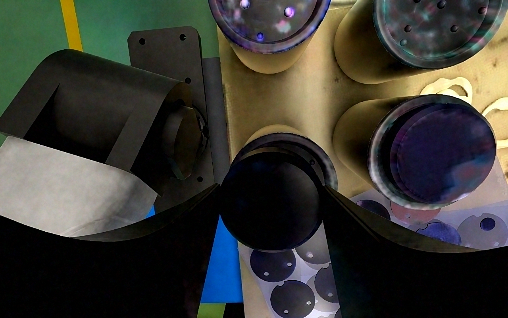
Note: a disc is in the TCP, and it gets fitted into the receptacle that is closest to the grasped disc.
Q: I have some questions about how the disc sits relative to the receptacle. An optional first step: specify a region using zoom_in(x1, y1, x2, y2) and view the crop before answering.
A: zoom_in(150, 70, 370, 290)
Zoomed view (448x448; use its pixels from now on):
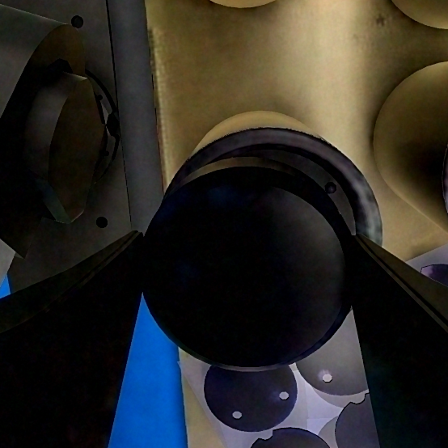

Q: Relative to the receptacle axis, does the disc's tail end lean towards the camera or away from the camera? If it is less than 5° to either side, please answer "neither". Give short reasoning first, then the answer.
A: Leading end at [247, 254]
10 mm back along its center line: [247, 267]
If it were straight, that would be at [247, 266]
The difference has a component of 1.0 px away from the camera
At about 3.46 px/mm, that's 1.0 / 3.46 = 0.3 mm
Its tail end leans asin(0.3 / 10) = 2° that way, so its leading end points towards the camera
=> neither

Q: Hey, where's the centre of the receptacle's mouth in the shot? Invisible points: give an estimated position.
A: [267, 241]

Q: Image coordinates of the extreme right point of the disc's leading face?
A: [348, 248]

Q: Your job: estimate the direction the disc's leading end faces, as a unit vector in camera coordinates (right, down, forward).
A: [0.07, -0.22, 0.97]

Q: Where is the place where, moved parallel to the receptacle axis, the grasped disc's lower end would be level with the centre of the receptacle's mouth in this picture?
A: [247, 241]
